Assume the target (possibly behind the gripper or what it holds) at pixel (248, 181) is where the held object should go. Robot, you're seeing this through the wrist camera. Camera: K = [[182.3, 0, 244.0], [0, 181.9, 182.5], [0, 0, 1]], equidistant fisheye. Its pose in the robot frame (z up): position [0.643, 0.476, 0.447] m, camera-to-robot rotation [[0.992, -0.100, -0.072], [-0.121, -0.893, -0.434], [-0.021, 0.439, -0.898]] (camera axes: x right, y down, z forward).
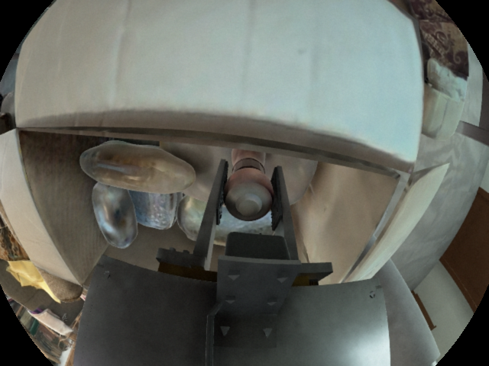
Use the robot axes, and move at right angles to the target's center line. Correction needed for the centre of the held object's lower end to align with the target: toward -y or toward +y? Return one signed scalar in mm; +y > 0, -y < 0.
-5.1
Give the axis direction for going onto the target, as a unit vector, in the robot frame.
[0.00, 0.00, -1.00]
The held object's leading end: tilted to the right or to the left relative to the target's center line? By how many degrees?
0.6 degrees left
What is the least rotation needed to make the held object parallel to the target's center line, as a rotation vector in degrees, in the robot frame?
[-1, 0, 0]
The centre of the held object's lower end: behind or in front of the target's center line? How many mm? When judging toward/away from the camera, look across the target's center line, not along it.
5.2 mm in front
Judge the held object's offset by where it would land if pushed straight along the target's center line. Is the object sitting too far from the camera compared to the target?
No
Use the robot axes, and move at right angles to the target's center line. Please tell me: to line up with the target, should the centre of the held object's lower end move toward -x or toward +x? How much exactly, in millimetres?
0.8 mm -x
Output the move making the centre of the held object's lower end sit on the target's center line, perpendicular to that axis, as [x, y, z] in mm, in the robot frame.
[-0.8, -5.1, 0.0]
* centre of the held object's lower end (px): (248,188)
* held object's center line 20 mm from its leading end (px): (248,200)
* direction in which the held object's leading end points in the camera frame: [0.01, -0.46, 0.89]
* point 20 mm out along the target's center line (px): (248,191)
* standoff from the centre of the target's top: 23.8 mm
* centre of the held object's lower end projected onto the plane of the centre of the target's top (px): (248,177)
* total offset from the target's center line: 5.2 mm
